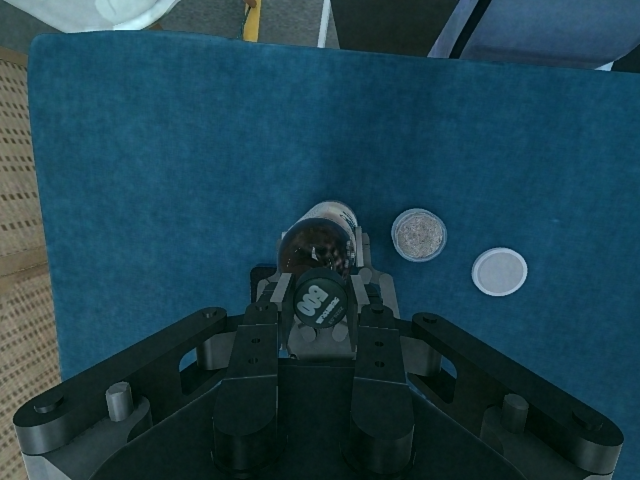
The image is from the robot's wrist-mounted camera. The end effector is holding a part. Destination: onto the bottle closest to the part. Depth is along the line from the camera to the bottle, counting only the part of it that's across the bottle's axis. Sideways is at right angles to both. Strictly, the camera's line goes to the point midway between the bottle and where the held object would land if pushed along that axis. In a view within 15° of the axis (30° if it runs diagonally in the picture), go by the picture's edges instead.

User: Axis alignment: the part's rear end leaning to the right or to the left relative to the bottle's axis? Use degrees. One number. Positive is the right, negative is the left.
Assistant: +6

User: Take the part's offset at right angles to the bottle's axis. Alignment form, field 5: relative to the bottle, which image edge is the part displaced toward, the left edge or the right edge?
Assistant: Right edge

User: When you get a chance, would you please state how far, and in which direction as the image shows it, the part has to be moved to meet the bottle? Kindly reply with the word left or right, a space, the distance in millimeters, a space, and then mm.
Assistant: left 11.8 mm

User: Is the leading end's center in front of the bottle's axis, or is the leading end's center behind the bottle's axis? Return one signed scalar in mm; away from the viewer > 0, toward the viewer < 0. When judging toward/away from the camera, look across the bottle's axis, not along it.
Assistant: -14.0

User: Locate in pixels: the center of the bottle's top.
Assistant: (303, 281)

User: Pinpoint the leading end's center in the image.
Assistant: (320, 291)

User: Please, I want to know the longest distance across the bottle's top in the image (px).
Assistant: 36 px

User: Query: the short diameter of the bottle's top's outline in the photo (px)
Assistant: 33 px

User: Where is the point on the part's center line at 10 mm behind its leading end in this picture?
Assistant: (320, 299)

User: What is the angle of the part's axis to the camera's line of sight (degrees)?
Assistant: 24°

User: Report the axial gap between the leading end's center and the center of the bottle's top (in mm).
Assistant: 32.7 mm

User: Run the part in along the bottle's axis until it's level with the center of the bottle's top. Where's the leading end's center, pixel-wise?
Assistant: (327, 270)

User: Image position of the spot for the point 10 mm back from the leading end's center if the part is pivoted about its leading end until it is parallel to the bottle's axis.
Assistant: (318, 299)
